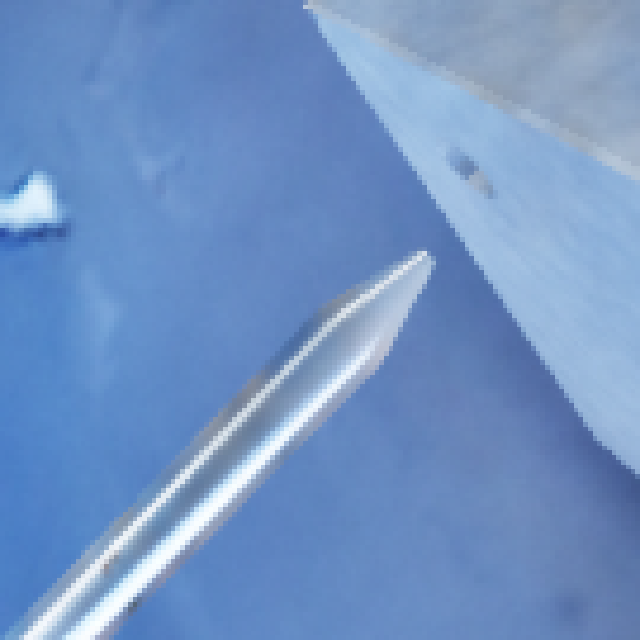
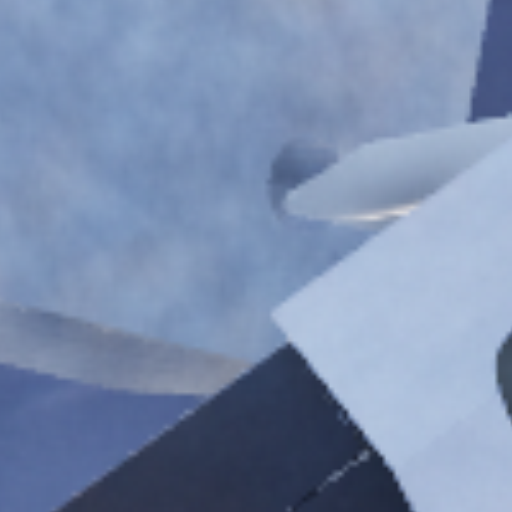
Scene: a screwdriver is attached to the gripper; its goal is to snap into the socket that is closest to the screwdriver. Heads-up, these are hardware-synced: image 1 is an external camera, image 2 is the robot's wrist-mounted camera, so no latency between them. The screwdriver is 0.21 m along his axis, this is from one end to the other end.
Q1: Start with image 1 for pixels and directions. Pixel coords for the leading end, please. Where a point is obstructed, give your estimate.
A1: (428, 254)
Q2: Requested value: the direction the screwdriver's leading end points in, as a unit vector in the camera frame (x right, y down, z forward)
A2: [0.67, -0.72, -0.16]
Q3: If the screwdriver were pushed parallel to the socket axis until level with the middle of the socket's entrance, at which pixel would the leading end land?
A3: (512, 181)
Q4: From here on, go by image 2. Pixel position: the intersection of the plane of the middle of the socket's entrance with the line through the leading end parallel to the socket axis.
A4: (214, 202)
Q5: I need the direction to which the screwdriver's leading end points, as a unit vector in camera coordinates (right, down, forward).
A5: [-0.83, 0.12, 0.55]
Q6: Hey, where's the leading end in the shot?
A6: (291, 203)
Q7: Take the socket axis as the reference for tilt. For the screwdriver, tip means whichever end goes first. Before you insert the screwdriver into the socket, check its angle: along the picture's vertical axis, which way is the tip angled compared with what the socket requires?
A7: Down
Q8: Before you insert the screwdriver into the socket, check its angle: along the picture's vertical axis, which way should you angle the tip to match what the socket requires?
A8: Up
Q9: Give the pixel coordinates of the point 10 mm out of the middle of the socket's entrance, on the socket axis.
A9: (407, 185)
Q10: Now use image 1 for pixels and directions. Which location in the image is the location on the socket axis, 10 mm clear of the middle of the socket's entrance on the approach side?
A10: (368, 252)
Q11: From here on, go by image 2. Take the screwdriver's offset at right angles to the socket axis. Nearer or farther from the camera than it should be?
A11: nearer
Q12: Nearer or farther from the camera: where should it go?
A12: farther
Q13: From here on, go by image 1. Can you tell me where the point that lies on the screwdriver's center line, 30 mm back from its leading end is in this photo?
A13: (145, 540)
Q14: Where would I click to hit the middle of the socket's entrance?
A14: (464, 167)
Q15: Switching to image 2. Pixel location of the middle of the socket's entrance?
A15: (306, 184)
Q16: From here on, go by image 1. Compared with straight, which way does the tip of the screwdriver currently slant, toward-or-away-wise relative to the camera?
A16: Toward the camera
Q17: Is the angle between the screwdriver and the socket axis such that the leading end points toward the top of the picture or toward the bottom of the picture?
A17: Up
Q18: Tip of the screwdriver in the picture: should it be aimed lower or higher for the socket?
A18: lower
